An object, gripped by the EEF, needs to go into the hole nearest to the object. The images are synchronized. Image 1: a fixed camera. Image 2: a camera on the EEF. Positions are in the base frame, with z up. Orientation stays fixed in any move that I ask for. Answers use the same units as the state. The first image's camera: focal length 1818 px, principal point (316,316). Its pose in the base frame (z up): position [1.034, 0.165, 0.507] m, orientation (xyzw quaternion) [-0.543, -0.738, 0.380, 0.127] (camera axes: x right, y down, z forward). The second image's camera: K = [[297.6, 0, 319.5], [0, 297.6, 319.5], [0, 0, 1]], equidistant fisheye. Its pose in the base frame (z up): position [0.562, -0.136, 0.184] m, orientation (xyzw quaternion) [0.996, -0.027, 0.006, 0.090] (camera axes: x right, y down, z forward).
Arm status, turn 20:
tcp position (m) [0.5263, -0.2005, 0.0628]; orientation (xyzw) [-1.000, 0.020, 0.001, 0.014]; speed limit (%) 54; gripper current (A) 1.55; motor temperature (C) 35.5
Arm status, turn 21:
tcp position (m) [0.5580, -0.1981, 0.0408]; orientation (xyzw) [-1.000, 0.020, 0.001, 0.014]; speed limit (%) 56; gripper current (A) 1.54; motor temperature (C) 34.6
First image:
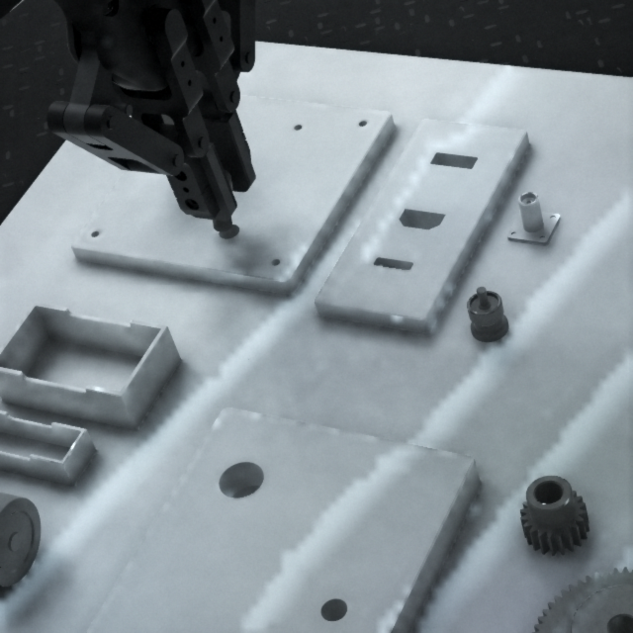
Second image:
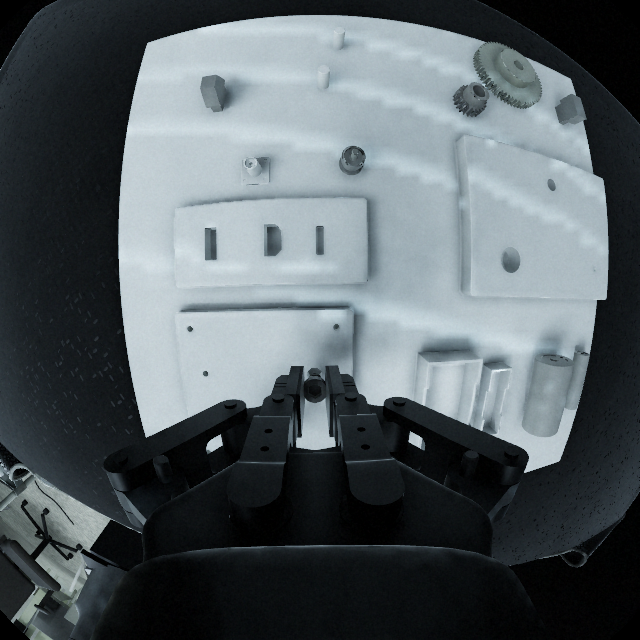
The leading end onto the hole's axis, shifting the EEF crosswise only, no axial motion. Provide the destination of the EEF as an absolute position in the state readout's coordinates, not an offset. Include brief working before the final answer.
Now at [0.5580, -0.1981, 0.0408]
Move by [-0.0001, 0.0020, 0.0000]
x: 0.5580 - 0.0001 = 0.5579
y: -0.1981 + 0.0020 = -0.1961
z: 0.0408 + 0.0000 = 0.0408
Final answer: [0.5579, -0.1961, 0.0408]
